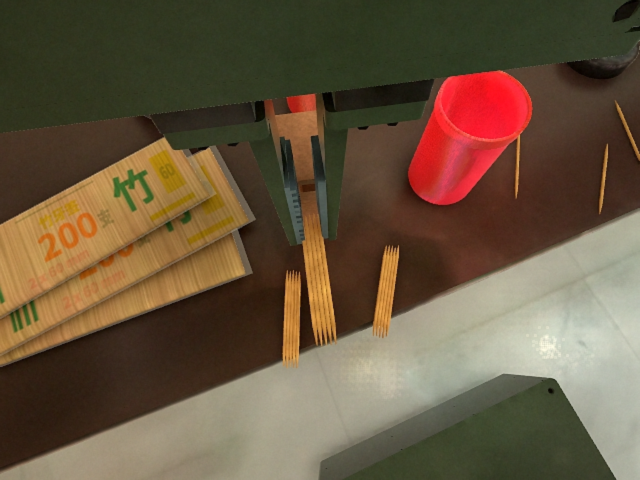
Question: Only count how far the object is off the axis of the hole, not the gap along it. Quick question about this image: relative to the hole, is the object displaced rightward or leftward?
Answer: It's displaced leftward.
